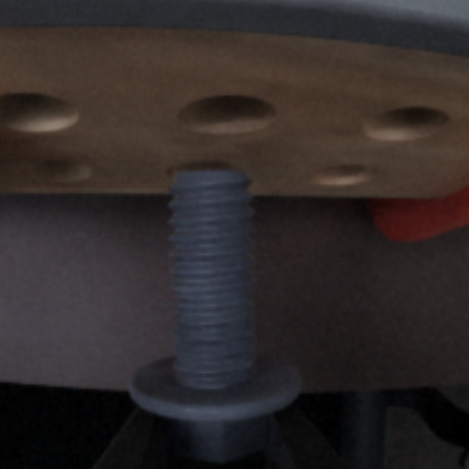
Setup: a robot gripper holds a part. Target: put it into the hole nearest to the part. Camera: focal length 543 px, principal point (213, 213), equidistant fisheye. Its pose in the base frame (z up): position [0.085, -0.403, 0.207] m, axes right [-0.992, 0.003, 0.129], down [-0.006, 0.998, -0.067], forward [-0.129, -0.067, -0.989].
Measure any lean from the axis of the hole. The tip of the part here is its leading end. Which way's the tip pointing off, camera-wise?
Toward the camera.
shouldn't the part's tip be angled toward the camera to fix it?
no
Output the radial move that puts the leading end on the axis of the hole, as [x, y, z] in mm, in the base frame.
[-1.9, -1.1, 6.5]
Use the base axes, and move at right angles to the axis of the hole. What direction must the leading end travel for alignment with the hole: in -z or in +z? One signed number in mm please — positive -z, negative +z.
-7
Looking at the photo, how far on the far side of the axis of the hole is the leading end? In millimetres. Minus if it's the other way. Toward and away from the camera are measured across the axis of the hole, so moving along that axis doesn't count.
6
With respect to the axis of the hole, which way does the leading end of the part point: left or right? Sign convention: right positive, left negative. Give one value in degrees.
0.4
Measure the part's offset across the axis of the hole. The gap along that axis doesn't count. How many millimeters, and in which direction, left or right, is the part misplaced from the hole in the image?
3 mm, left
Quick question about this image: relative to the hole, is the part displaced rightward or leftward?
It's displaced leftward.
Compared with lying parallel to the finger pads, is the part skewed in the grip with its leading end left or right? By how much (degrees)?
Left, 0.1 degrees
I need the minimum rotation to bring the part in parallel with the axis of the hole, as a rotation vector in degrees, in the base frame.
[15, 0, -2]
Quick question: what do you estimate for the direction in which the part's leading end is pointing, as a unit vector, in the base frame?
[0.03, -0.99, 0.10]
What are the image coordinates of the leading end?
(213, 171)
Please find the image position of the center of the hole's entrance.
(227, 115)
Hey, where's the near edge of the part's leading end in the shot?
(212, 170)
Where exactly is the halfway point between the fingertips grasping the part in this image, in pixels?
(214, 411)
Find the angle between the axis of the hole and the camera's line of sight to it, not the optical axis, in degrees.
66.8 degrees
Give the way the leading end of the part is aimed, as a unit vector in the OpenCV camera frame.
[-0.02, -1.00, -0.03]
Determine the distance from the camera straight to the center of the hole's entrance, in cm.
9.7 cm
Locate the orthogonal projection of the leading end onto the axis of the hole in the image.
(228, 160)
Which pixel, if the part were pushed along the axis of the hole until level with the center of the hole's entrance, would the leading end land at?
(212, 129)
